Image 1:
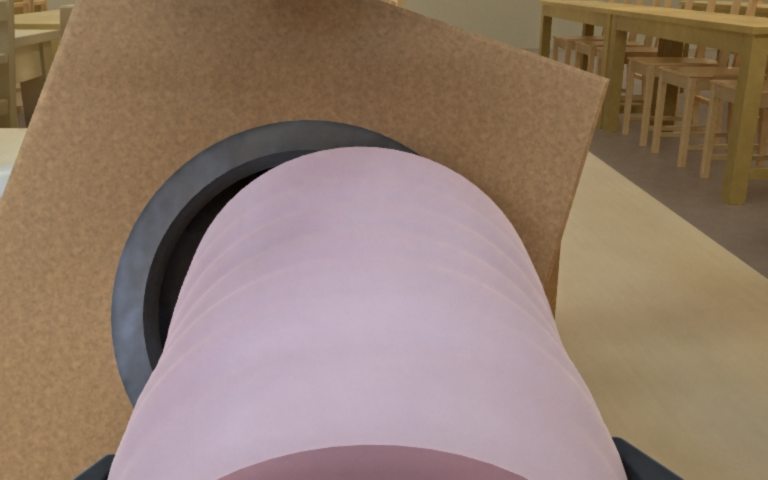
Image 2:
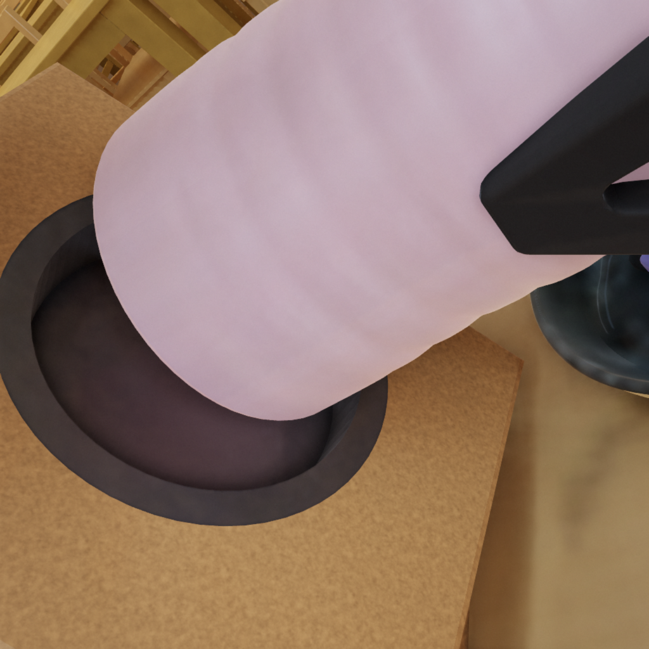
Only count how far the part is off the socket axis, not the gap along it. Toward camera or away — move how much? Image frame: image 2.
12 mm toward the camera.
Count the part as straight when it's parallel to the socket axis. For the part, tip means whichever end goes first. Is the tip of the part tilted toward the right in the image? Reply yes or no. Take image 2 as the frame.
no
